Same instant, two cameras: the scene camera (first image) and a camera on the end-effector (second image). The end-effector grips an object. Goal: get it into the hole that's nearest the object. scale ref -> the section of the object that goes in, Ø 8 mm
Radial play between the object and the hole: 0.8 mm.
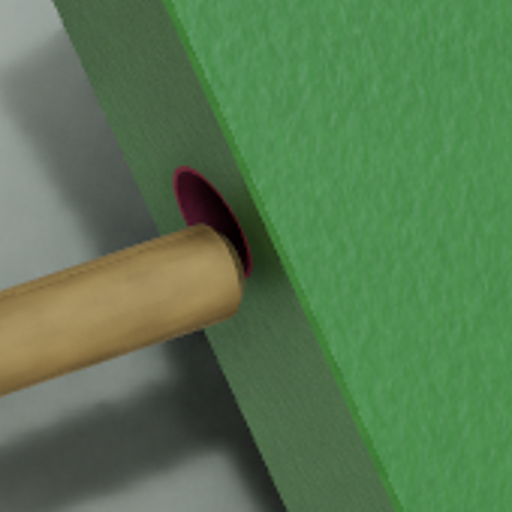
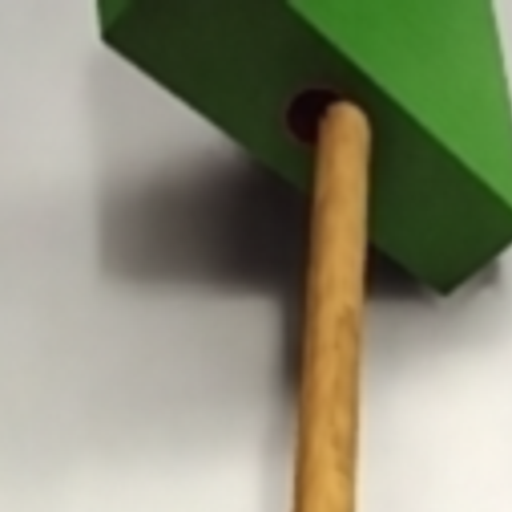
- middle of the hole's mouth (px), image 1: (212, 223)
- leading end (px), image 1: (227, 267)
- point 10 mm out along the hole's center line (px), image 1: (112, 285)
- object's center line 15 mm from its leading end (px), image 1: (64, 322)
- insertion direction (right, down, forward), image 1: [0.79, -0.50, 0.35]
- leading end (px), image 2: (344, 124)
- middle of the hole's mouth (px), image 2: (317, 117)
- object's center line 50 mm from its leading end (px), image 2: (331, 366)
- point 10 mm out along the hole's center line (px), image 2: (325, 171)
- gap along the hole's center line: 1.5 mm
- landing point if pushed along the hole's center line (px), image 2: (342, 116)
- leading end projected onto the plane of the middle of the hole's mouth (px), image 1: (242, 257)
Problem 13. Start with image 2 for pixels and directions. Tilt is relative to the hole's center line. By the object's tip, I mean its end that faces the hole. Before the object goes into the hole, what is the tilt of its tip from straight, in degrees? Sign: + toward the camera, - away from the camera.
-11°
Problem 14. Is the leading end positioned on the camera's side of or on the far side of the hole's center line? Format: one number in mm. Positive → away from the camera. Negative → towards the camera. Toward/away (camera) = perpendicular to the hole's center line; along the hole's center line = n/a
0.5
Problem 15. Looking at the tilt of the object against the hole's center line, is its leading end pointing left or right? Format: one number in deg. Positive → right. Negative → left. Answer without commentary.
8
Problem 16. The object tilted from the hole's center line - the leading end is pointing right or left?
right
